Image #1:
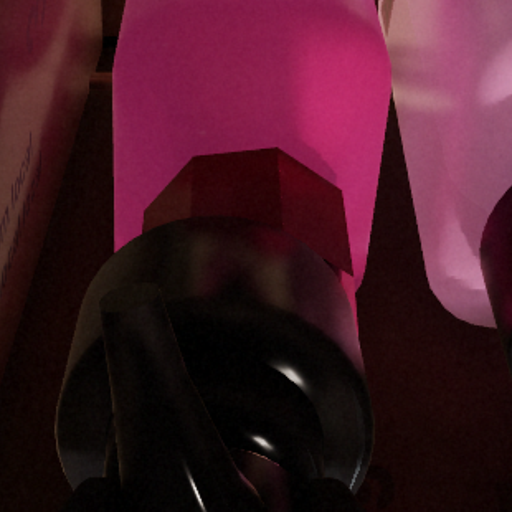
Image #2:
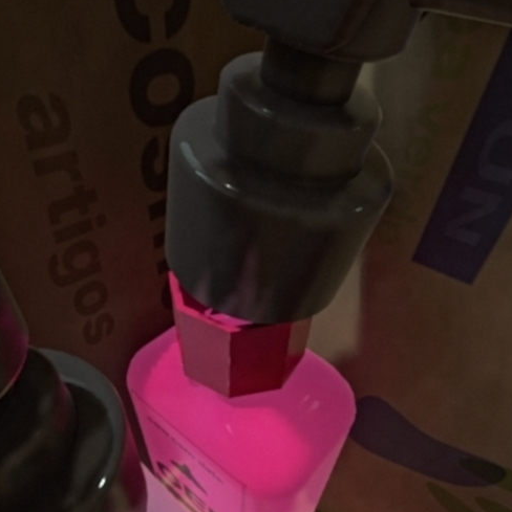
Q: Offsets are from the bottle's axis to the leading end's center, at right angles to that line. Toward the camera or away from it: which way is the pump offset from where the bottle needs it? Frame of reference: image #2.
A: Away
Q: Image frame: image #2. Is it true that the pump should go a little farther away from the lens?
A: No
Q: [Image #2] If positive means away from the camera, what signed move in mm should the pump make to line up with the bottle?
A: -3 mm
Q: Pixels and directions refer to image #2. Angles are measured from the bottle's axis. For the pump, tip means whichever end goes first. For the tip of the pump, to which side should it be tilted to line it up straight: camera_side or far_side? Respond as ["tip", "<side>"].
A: ["tip", "camera_side"]
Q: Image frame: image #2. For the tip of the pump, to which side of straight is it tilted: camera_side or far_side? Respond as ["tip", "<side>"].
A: ["tip", "far_side"]
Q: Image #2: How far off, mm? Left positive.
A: -2 mm
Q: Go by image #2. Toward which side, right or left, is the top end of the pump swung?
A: right
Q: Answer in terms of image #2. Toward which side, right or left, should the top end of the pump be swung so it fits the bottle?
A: left
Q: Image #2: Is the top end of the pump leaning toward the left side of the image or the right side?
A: Right side
